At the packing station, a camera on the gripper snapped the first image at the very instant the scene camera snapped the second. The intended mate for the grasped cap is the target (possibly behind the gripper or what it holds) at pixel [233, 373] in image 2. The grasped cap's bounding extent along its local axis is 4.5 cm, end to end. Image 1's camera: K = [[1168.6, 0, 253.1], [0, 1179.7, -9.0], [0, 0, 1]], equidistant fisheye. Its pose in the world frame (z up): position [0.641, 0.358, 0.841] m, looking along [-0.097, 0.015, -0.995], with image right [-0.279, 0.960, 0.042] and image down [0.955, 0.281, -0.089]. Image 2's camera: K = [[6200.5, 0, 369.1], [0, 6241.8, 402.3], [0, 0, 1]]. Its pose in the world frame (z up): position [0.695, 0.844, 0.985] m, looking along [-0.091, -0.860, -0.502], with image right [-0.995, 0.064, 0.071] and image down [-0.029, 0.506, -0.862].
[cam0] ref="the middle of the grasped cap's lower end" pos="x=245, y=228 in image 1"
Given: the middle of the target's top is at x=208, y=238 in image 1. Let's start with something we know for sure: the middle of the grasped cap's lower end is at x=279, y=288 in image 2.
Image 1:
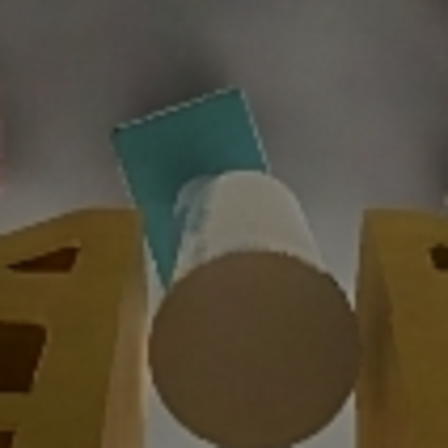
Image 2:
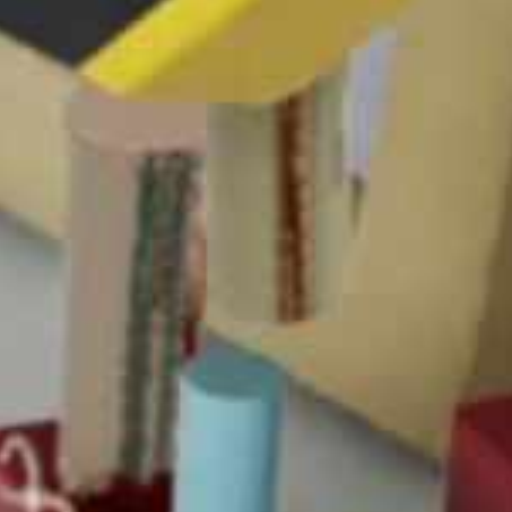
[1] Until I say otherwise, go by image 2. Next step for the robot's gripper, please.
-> Swing the grasped cap's tail end 5° right, pivoting on its leading end. Move the grasped cap 4 mm left and 3 mm away from the camera. Then guide it straight on.
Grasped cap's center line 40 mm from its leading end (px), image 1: x=253, y=335
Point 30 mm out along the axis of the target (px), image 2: x=254, y=74
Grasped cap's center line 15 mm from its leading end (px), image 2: x=276, y=138
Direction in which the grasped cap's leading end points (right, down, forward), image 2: [0.01, 0.86, 0.51]
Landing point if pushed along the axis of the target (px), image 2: x=271, y=391
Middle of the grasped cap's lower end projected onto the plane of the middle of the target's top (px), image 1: x=242, y=218
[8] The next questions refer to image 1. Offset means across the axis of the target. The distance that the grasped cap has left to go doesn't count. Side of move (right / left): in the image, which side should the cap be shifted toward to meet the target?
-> Left
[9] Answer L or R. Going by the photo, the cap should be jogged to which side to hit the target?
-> L
